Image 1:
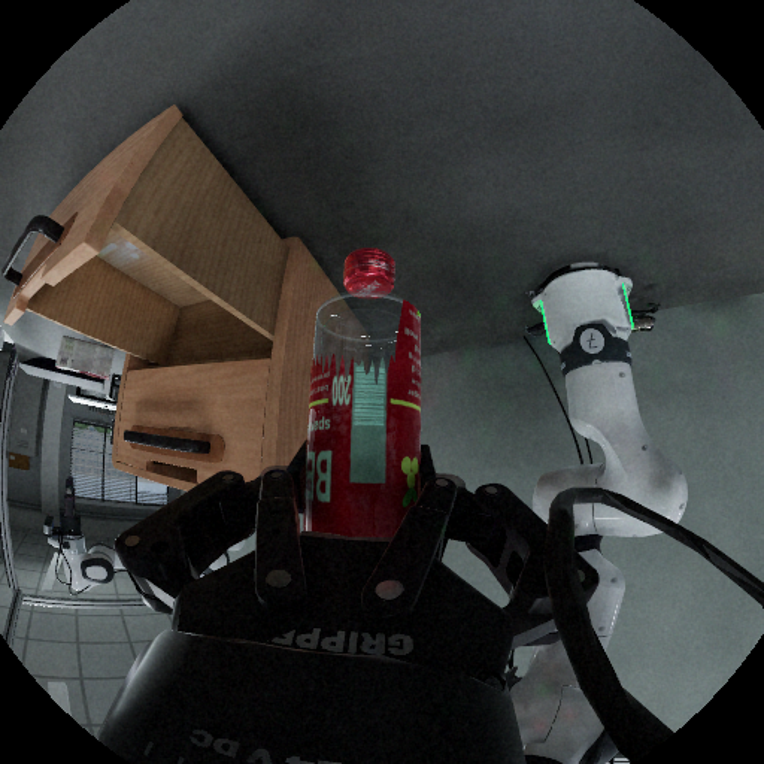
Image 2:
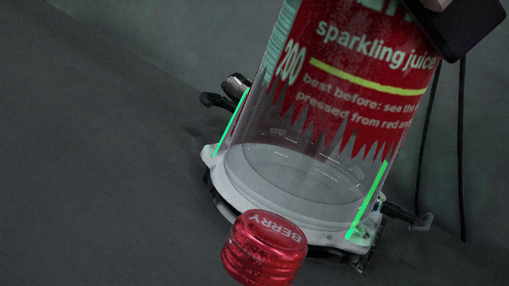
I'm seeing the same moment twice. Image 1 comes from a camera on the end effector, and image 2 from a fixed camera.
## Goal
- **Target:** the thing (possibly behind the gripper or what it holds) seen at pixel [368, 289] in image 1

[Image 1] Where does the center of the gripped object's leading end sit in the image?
(368, 313)

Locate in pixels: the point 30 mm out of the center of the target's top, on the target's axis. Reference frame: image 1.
(366, 341)

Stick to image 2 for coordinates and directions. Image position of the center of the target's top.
(275, 227)

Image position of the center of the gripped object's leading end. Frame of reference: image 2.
(293, 192)

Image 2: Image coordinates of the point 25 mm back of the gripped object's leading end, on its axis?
(319, 129)

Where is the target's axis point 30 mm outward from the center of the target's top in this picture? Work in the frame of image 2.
(310, 154)

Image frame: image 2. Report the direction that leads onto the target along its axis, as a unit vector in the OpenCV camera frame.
[-0.38, 0.86, 0.35]

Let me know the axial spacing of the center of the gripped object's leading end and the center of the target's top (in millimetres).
14.2

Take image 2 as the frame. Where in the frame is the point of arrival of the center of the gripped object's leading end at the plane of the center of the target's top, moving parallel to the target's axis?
(276, 226)

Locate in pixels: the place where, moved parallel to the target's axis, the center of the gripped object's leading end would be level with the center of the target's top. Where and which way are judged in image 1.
(369, 290)

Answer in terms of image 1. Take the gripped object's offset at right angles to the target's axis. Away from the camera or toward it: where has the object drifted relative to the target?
Away from it

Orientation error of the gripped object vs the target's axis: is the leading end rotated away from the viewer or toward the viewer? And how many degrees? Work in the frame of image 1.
3 degrees away

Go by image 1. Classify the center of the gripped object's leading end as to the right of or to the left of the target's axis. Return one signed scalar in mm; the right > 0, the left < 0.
0.5

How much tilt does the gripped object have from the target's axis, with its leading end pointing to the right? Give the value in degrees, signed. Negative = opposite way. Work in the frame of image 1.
0

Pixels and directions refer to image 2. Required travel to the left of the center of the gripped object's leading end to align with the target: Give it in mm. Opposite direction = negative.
0.3
